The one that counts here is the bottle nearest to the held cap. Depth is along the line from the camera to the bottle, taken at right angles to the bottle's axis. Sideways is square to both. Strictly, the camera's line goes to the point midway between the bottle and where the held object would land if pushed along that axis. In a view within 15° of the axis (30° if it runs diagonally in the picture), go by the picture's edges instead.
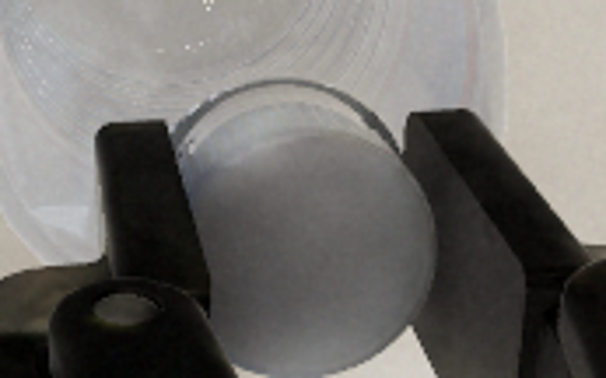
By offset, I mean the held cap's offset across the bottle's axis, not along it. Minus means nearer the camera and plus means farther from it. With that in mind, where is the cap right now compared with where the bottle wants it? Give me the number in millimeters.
+1.9 mm

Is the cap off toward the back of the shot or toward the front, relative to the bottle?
Toward the back

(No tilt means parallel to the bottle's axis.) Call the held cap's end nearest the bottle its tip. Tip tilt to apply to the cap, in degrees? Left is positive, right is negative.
-2.1°

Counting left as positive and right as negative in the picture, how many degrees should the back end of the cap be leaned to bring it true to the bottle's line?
2.1°

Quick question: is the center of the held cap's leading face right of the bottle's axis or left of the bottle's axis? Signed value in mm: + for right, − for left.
-0.8

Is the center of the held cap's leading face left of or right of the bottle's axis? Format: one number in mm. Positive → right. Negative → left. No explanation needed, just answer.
-0.8
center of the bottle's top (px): (271, 174)
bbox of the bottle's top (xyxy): [159, 66, 384, 279]
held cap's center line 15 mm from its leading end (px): (301, 255)
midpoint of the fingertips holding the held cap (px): (279, 201)
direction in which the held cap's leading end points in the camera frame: [0.01, -0.28, 0.96]
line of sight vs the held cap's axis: 21.2°
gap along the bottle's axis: 3.7 mm
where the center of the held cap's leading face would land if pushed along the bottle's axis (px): (270, 193)
